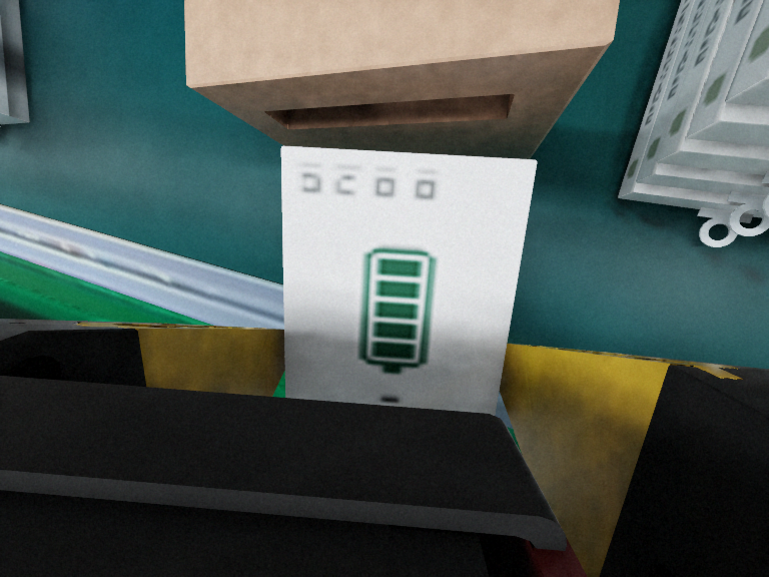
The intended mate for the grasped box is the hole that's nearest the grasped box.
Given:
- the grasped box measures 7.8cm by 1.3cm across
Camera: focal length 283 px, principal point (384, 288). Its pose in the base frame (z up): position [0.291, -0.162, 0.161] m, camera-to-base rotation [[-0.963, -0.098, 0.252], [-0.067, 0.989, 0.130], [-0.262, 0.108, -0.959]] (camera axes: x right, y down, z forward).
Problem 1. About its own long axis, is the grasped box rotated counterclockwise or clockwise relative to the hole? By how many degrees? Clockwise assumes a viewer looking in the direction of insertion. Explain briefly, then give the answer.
Across its leading end, its midline runs from (288, 150) to (528, 163)
Matched to the hole, that would run from (300, 157) to (539, 157)
So it's rolled about 13° clockwise
Final answer: 13° clockwise
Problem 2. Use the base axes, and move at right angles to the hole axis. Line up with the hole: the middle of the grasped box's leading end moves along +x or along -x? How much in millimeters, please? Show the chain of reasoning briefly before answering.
Move right ≈ -9.4 mm, along [-0.97, 0.00, -0.26]
Move farther from the camera ≈ 3.5 mm, along [0.26, 0.00, -0.97]
x: -9.4 × -0.97 + 3.5 × 0.26 = 10.0 mm
Final answer: 10.0 mm +x
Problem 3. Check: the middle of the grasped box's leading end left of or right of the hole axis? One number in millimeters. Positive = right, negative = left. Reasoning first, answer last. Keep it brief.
Leading end at (407, 157), hole at (381, 114)
Gap along the axis ≈ 13.8 mm
Pushed straight in, it lands at (410, 111)
Its miss has a component of 28.9 px right
Scale that way ≈ 3.09 px/mm
Offset = 28.9 / 3.09 = 9.4 mm
Final answer: 9.4
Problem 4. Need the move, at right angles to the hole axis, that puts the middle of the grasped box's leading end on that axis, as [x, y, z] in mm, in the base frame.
[10.0, 0.0, -1.0]
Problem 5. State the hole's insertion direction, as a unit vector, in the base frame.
[0.00, -1.00, 0.00]
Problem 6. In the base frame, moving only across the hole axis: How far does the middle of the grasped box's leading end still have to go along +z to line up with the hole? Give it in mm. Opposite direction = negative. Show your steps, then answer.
Move right ≈ -9.4 mm, along [-0.97, 0.00, -0.26]
Move farther from the camera ≈ 3.5 mm, along [0.26, 0.00, -0.97]
z: -9.4 × -0.26 + 3.5 × -0.97 = -1.0 mm
Final answer: -1.0
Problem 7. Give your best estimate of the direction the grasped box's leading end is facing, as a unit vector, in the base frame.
[-0.02, -1.00, 0.09]
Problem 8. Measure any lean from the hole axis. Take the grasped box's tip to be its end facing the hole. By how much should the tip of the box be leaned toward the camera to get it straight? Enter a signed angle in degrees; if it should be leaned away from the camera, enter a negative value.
-5°
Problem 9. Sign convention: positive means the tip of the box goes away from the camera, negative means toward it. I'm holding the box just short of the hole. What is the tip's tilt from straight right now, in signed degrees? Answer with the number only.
-5
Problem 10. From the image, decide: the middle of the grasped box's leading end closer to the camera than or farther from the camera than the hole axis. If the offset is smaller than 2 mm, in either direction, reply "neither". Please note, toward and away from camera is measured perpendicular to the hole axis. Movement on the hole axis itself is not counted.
Closer
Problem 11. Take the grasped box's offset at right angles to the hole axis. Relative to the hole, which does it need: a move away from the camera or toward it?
away
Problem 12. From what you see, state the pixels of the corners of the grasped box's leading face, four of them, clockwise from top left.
(280, 144), (538, 159), (519, 167), (294, 155)
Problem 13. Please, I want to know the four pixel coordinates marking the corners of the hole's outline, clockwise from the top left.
(263, 111), (515, 93), (506, 118), (288, 129)
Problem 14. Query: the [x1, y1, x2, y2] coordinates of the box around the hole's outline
[263, 93, 515, 129]
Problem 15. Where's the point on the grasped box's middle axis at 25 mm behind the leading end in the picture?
(401, 235)
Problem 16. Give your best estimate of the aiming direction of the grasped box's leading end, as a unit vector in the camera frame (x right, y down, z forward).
[0.06, -0.97, -0.22]
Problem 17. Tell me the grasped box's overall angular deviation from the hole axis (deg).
5
